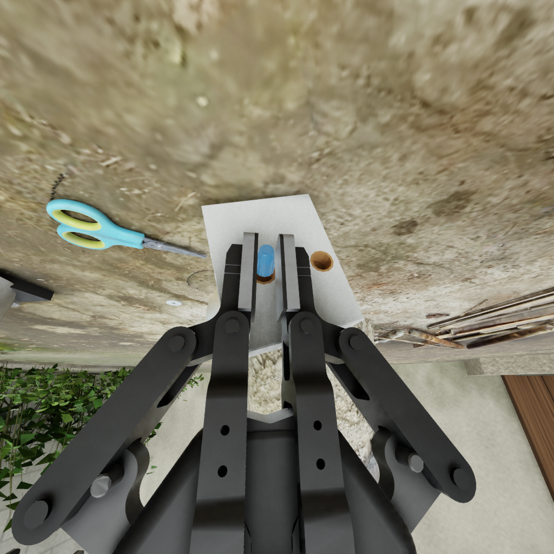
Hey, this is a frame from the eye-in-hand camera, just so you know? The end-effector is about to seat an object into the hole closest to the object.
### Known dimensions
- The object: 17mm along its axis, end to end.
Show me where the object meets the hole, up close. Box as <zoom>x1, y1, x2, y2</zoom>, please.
<zoom>220, 210, 320, 310</zoom>
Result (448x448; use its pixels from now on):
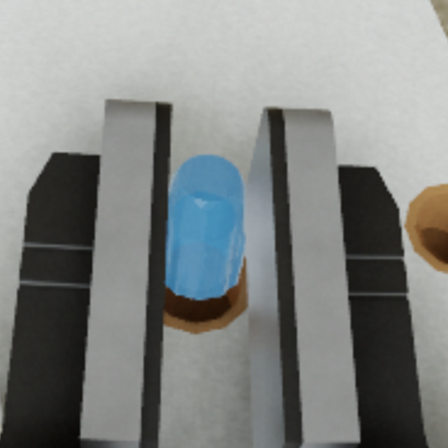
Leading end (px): [198, 266]
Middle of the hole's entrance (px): [195, 280]
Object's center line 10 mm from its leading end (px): [204, 216]
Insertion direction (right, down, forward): [-0.14, 0.43, 0.89]
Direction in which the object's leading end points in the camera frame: [-0.12, 0.57, 0.81]
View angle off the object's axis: 37 degrees
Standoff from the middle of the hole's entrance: 2.9 mm
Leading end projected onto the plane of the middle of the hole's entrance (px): [196, 276]
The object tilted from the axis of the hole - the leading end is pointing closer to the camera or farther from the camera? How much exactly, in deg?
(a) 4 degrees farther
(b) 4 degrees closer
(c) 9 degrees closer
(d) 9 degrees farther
c
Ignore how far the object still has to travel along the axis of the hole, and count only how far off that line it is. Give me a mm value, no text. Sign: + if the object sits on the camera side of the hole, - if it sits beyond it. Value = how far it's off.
-0.6
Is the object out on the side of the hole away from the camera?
Yes
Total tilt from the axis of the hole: 9 degrees
